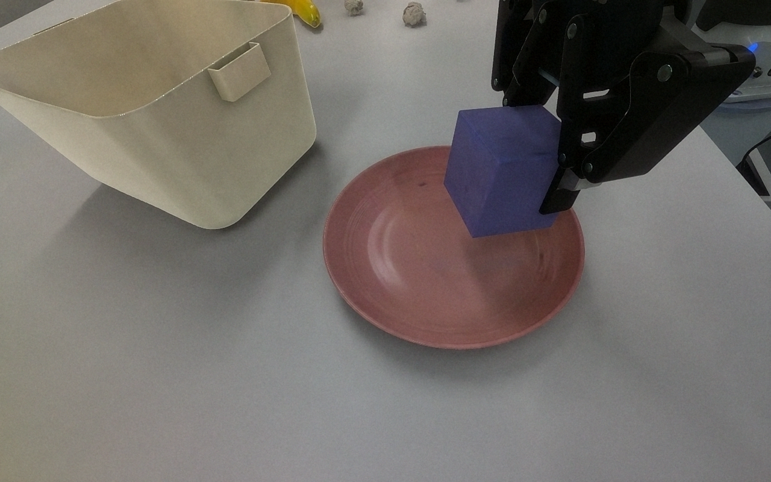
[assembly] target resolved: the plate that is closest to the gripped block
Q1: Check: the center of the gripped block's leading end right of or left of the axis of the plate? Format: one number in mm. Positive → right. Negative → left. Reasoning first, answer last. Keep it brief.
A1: Bottom at [493, 204], plate at [446, 223]
Gap along the axis ≈ 19.5 mm
Pushed straight in, it lands at [489, 221]
Its miss has a component of 42.6 px right
Scale that way ≈ 1.3 px/mm
Offset = 42.6 / 1.3 = 32.8 mm
So: 32.8
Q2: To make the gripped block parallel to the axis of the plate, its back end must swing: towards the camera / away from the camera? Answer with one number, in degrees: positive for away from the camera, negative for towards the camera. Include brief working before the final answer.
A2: If it were straight, the gripped block would be seen about 44° from end-on
It's seen about 52° from end-on
Its back end leans 52 - 44 = 8° away from the camera, so its bottom points towards the camera
So: -8
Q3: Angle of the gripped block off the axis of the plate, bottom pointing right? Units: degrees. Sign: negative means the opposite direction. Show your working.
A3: Bottom at [493, 204]
50 mm back along its center line: [515, 143]
If it were straight, that would be at [507, 148]
The difference has a component of 7.9 px right
At about 1.71 px/mm, that's 7.9 / 1.71 = 4.6 mm
Its back end leans asin(4.6 / 50) = 5° that way, so its bottom points left
So: -5
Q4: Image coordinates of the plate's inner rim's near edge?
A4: [421, 340]
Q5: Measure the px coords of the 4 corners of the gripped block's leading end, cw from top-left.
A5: [442, 183], [511, 175], [551, 227], [472, 239]
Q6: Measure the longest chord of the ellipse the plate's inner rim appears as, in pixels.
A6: 256 px
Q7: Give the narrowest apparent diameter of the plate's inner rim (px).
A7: 196 px
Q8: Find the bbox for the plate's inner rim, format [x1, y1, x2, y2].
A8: [325, 146, 580, 342]
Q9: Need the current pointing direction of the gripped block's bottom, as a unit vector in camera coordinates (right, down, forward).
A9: [-0.02, 0.67, 0.74]
